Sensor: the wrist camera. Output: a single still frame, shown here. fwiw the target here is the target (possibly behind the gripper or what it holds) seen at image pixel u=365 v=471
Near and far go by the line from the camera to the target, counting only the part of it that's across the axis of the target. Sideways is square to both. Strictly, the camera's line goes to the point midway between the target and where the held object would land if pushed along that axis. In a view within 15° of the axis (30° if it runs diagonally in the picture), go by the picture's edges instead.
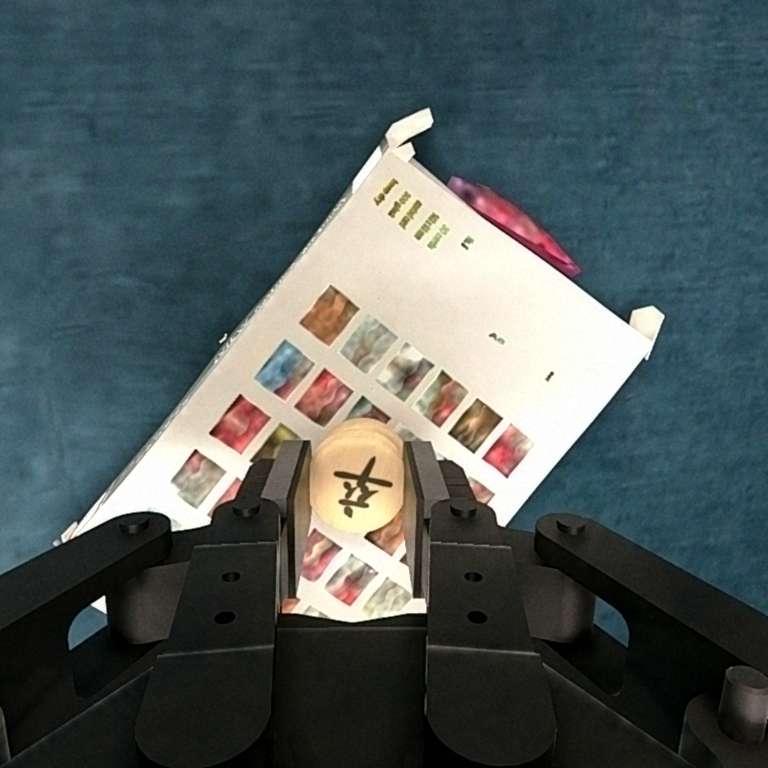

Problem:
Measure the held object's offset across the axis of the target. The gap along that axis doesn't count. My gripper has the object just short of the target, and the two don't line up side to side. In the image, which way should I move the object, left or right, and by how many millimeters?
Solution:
Right, 2.2 mm
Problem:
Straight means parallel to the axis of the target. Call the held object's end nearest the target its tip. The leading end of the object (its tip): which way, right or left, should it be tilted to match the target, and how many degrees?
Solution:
Left, 7.6°
